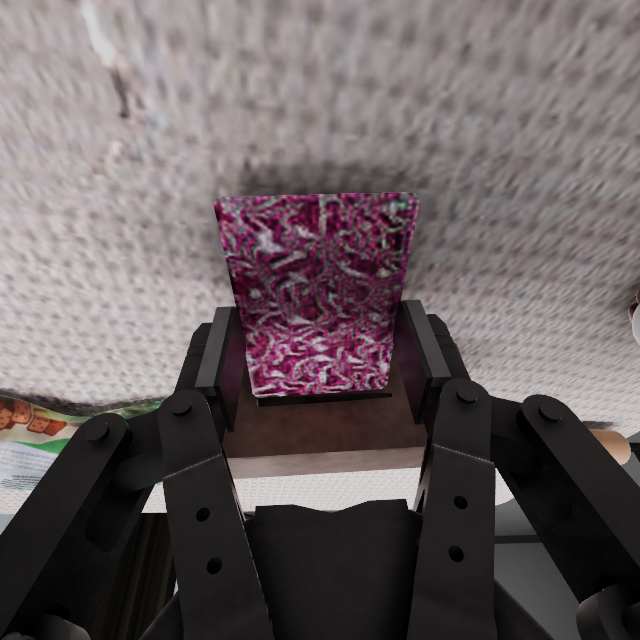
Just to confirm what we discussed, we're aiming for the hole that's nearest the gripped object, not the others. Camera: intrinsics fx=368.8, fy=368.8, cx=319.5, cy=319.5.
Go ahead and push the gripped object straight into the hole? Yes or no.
No. Swing the gripped object's rear end 3 degrees to the right and 9 degrees nearer to the camera, pivoting on its leading end. Shift the gripped object 2.3 mm to the right. Then push it straight in.

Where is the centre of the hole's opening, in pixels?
[325, 399]

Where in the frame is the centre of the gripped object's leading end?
[320, 393]

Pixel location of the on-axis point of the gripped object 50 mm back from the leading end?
[318, 301]

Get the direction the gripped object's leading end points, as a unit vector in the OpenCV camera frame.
[0.01, 0.75, 0.66]

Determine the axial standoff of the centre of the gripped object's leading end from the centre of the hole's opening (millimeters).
5.8 mm

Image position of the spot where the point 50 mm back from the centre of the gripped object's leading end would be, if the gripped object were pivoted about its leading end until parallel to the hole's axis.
[324, 317]

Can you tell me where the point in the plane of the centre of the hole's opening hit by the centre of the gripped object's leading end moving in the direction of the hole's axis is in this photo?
[320, 399]

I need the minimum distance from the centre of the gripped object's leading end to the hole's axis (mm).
2.3 mm

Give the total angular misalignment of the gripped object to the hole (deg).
9 degrees
